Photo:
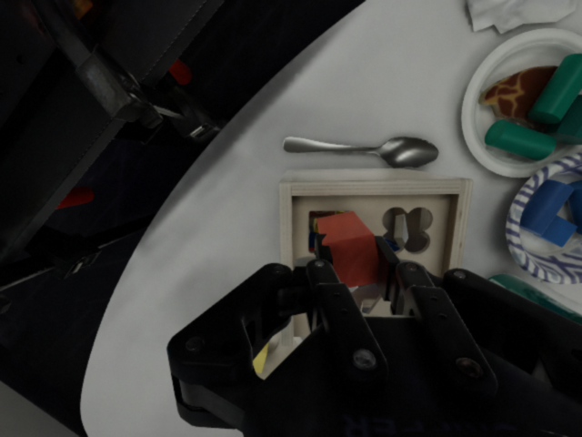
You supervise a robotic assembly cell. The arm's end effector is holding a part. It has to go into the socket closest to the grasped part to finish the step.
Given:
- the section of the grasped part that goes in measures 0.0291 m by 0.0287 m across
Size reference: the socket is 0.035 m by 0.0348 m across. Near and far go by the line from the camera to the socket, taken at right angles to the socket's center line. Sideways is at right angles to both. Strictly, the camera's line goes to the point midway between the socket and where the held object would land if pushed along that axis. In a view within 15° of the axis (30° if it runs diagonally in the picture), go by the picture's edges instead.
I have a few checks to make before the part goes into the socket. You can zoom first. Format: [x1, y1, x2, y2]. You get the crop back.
[280, 180, 400, 300]
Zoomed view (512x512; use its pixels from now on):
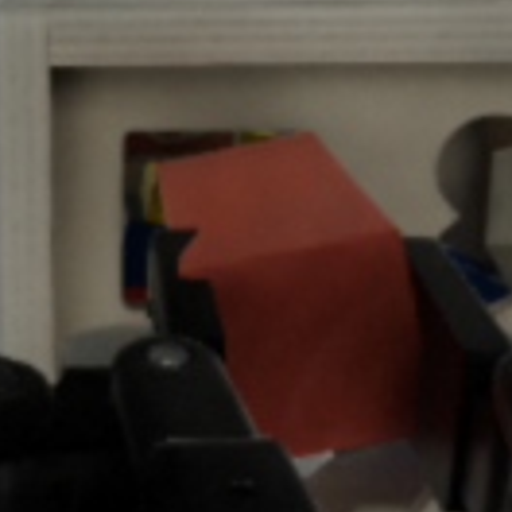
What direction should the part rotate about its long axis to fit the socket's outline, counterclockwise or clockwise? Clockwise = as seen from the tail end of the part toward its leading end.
clockwise
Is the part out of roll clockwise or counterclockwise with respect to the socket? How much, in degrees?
13 degrees counterclockwise
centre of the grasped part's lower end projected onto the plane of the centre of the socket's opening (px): (242, 208)
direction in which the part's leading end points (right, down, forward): [0.04, -0.24, 0.97]
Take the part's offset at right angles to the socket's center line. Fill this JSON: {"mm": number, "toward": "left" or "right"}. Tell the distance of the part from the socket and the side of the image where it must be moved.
{"mm": 5.8, "toward": "left"}
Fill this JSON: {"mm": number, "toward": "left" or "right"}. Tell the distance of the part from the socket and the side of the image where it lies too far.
{"mm": 5.8, "toward": "right"}
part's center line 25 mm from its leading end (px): (269, 266)
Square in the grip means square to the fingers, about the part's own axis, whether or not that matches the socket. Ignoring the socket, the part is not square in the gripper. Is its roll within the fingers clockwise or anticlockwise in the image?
Anticlockwise
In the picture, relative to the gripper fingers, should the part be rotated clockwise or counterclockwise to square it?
It should be rotated clockwise.
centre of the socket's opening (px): (214, 221)
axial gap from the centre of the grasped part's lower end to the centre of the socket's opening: 8.7 mm
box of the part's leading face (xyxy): [153, 126, 343, 312]
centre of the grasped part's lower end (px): (249, 221)
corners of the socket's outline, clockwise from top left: (121, 130), (311, 129), (304, 309), (121, 309)
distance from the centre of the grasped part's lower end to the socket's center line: 5.8 mm
